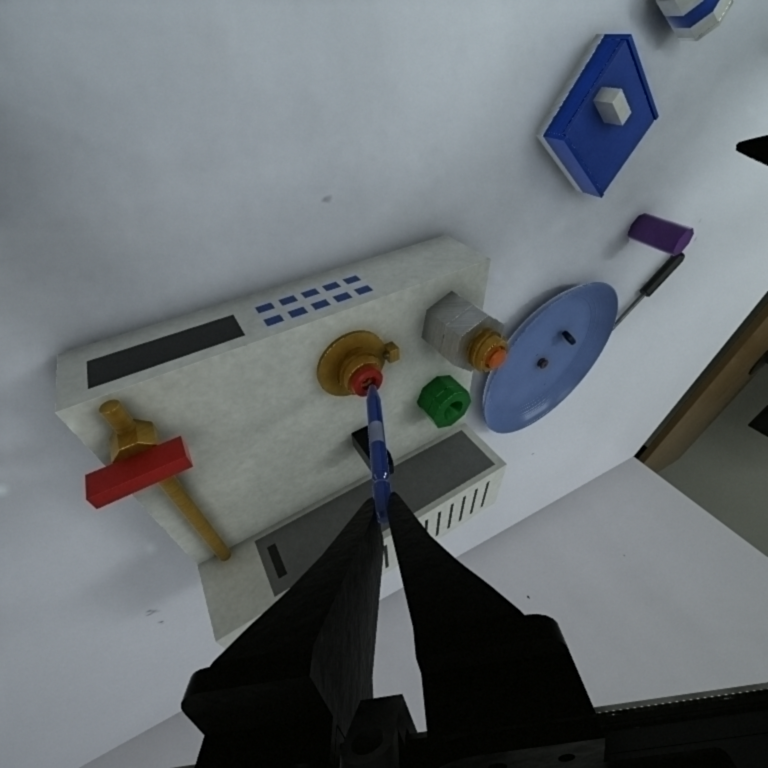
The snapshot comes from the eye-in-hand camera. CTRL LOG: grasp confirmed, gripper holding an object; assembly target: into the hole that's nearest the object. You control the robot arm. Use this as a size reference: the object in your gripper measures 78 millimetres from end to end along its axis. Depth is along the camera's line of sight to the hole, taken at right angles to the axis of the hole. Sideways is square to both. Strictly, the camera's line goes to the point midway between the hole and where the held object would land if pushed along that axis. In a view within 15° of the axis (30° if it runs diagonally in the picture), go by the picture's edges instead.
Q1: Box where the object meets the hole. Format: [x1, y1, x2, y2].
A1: [330, 330, 430, 430]
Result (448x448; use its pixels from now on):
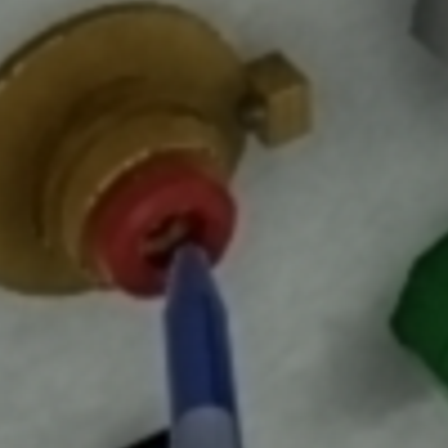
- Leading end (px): (189, 253)
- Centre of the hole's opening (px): (179, 246)
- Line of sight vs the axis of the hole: 49.4°
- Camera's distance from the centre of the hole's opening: 21.0 cm
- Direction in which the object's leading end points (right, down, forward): [-0.09, -0.67, 0.73]
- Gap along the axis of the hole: 2.0 mm
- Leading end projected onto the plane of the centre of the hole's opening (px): (181, 243)
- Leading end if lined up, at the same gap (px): (187, 255)
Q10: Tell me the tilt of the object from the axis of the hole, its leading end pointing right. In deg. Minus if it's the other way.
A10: +23.2
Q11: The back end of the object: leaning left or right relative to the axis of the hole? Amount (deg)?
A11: Left, 23.2°
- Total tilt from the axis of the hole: 26.1°
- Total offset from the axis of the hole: 0.4 mm
